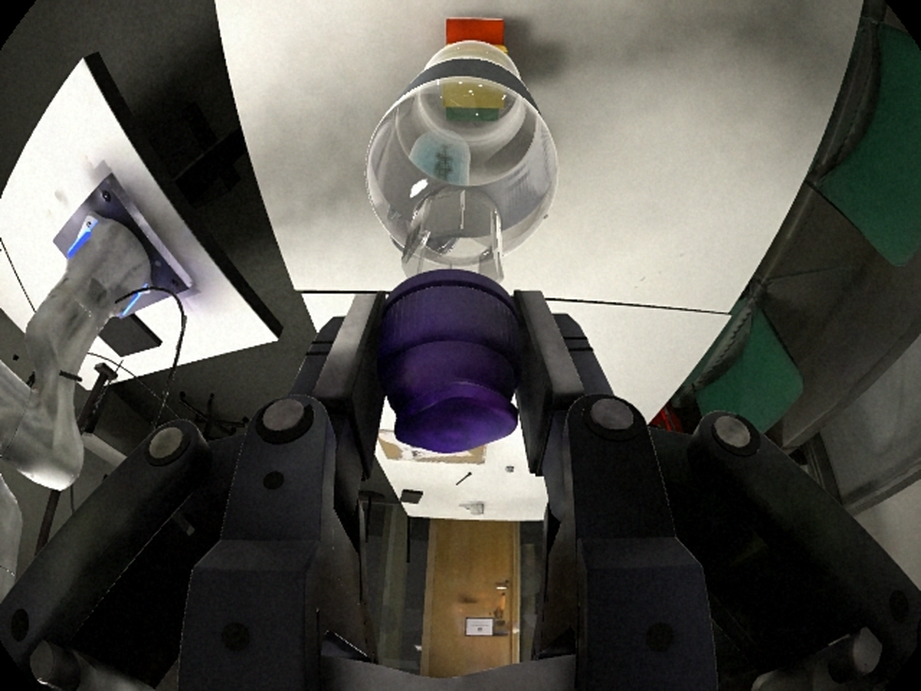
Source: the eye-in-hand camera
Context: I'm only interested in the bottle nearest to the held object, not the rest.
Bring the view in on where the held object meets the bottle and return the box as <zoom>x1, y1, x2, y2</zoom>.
<zoom>270, 180, 590, 500</zoom>
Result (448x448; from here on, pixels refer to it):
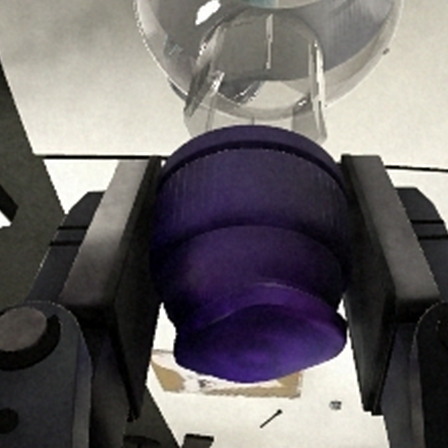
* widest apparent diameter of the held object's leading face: 190 px
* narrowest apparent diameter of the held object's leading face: 133 px
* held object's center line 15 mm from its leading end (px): (251, 271)
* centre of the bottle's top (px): (255, 128)
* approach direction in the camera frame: [0.04, -0.78, 0.62]
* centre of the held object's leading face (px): (251, 198)
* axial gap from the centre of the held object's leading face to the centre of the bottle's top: 0.0149 m
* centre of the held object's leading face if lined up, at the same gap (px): (250, 187)
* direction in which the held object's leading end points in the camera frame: [-0.03, -0.78, 0.63]
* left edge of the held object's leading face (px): (154, 194)
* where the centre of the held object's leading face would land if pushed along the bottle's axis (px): (256, 138)
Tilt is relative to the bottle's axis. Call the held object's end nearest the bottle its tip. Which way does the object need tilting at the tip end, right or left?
Right
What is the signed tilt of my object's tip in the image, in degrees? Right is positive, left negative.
-3.9°
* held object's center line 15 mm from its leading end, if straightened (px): (244, 272)
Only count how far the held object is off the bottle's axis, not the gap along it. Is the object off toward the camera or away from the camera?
away from the camera
